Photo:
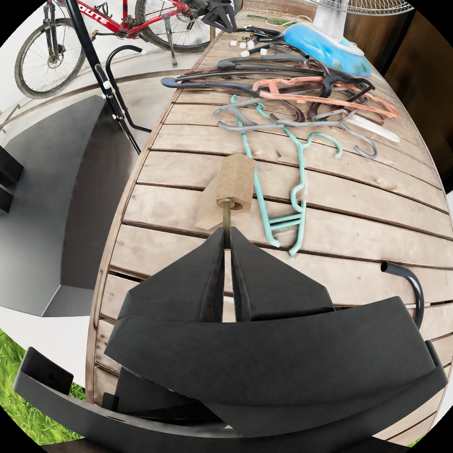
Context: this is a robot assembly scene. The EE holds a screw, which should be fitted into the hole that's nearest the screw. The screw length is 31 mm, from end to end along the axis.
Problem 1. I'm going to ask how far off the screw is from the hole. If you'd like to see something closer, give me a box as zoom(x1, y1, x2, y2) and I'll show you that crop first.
zoom(180, 170, 280, 270)
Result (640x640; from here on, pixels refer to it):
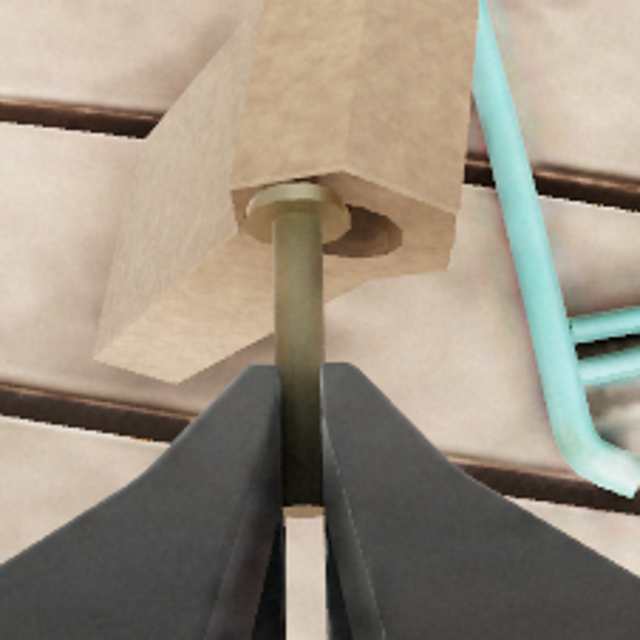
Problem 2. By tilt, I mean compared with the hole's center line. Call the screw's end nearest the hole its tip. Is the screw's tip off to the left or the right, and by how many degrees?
The left, 9.3°
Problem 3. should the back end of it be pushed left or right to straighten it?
left
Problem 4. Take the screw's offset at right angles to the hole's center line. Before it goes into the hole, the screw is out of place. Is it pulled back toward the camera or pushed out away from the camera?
Pulled back
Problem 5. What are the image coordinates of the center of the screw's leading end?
(296, 196)
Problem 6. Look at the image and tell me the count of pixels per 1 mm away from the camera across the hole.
4.3
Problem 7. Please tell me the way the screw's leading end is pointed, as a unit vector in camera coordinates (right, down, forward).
[-0.02, -0.93, 0.36]
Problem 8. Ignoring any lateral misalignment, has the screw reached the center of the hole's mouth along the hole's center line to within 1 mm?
Yes
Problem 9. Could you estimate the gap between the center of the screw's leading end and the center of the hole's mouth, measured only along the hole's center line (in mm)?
1
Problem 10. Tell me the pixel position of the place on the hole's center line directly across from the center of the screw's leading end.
(342, 237)
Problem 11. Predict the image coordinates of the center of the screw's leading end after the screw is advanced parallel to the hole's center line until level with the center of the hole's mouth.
(297, 190)
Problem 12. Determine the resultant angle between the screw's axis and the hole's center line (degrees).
9.4
